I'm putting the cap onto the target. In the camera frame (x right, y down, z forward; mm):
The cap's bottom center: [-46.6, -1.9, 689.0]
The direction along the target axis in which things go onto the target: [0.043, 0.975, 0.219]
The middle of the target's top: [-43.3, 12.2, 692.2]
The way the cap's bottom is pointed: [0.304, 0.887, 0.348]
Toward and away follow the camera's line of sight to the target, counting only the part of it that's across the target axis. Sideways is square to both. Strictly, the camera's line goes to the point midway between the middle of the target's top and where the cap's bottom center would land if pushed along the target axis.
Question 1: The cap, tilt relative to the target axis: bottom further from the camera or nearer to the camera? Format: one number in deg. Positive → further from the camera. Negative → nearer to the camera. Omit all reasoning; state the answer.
7
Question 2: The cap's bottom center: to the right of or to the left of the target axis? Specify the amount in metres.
left, 0.0026 m
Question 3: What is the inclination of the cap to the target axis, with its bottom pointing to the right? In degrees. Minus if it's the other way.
16
